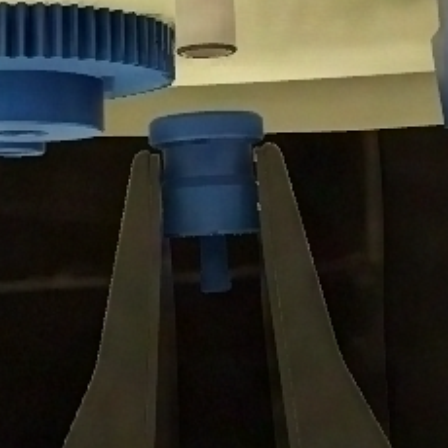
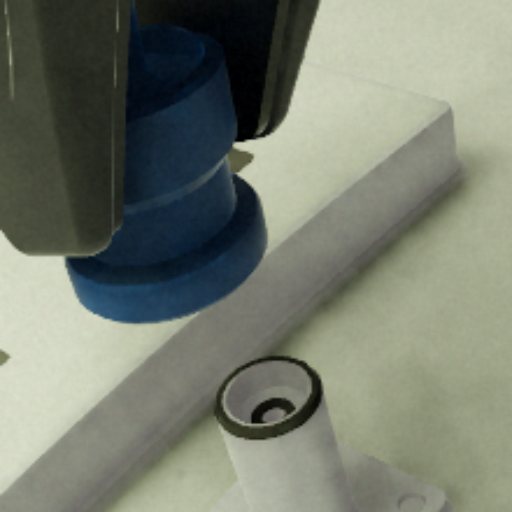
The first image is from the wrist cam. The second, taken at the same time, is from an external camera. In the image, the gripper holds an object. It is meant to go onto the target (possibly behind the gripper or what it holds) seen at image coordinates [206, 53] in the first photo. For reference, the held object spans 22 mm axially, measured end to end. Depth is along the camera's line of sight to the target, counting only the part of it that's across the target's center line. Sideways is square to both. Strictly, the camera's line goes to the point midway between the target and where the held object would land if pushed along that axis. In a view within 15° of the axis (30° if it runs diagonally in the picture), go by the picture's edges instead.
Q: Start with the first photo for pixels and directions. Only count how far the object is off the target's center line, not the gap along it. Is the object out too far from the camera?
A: No
